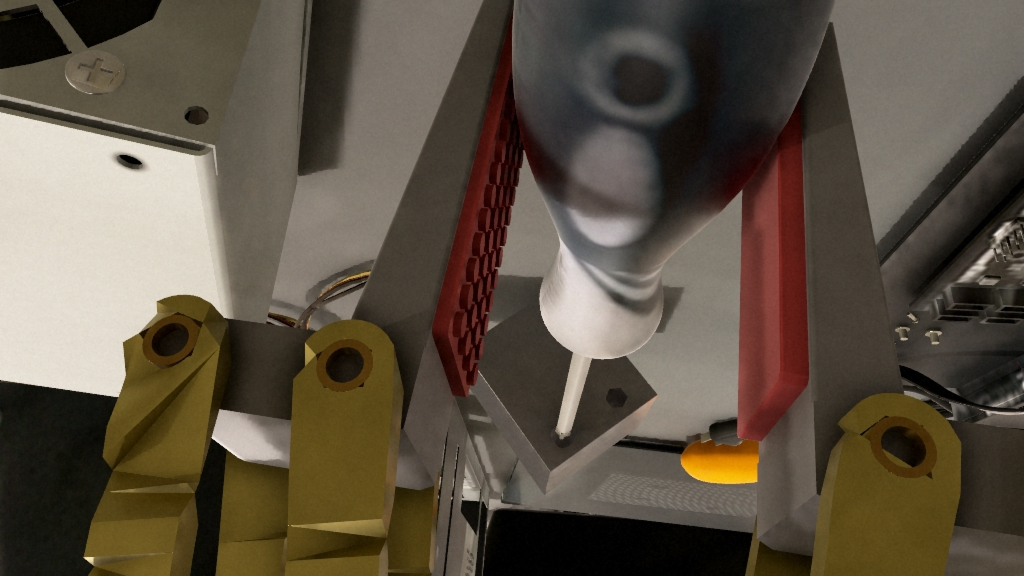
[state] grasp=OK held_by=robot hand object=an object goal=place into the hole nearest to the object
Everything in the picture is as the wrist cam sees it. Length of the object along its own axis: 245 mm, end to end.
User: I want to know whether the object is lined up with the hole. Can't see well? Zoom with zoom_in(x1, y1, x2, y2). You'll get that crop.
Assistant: zoom_in(500, 390, 600, 490)
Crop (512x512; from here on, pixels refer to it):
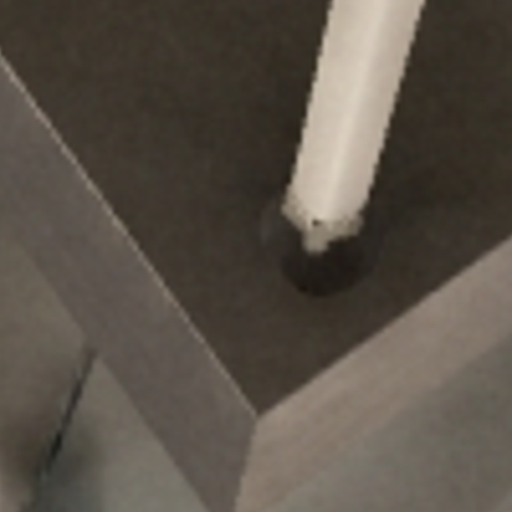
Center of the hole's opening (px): x=323, y=232
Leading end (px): x=317, y=231
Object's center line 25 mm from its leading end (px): x=338, y=142
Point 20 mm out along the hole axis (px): x=342, y=163
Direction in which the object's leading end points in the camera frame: [0.00, 0.44, 0.90]
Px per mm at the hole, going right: 12.8
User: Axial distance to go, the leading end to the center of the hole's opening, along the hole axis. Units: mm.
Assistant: Hard to tell when looking along the axis: roughly 0 to 15 mm. A look from the side would settle it.
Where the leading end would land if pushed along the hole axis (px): x=317, y=233
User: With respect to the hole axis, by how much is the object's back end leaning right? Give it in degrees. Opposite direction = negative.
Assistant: 0
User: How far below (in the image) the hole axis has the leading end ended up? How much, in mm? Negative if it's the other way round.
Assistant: 0.1
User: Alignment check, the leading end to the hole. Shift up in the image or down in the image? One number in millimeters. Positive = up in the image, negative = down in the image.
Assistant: 0.1
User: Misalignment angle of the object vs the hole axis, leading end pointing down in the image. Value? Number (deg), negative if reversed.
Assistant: 0
